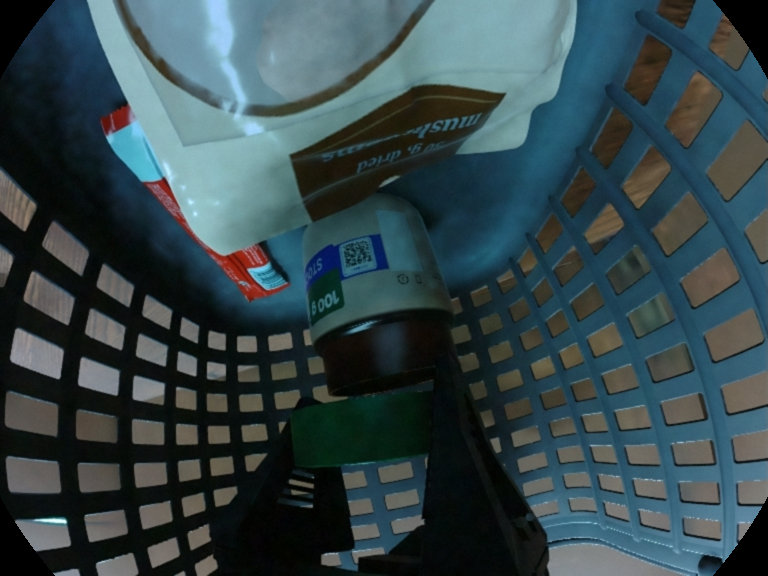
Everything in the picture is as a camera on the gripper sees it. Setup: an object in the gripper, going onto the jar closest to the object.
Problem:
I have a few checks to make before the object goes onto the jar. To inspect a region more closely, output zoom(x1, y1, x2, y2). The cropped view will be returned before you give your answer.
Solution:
zoom(150, 200, 500, 550)
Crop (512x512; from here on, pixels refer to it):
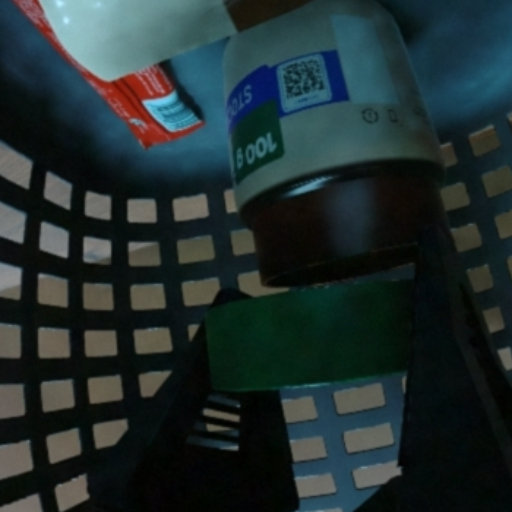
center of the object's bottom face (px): (326, 307)
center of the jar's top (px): (358, 268)
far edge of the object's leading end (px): (333, 319)
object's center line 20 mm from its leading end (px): (336, 377)
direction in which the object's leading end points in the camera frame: [-0.14, -0.85, 0.51]
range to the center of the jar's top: 13.4 cm
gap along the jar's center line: 10.1 mm
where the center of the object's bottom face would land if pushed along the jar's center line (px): (319, 272)
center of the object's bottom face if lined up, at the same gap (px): (366, 300)
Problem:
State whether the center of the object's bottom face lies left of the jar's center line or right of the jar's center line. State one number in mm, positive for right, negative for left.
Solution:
-11.4
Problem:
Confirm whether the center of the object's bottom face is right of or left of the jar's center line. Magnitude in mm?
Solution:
left, 11.4 mm
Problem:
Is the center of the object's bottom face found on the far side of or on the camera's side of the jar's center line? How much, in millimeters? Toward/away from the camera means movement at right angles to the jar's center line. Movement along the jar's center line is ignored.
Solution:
Can't tell exactly from this view: probably between 15.0 mm to the camera's side and 1.0 mm to the far side. I'd look again from closer, or from another side.
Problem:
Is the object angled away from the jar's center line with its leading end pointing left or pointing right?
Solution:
right
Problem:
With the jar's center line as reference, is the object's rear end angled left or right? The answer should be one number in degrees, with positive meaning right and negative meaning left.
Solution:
-4
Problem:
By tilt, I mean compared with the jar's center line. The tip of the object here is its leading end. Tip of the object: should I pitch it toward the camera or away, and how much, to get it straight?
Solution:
Toward, 6°
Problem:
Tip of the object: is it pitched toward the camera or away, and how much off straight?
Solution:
Away, 6°
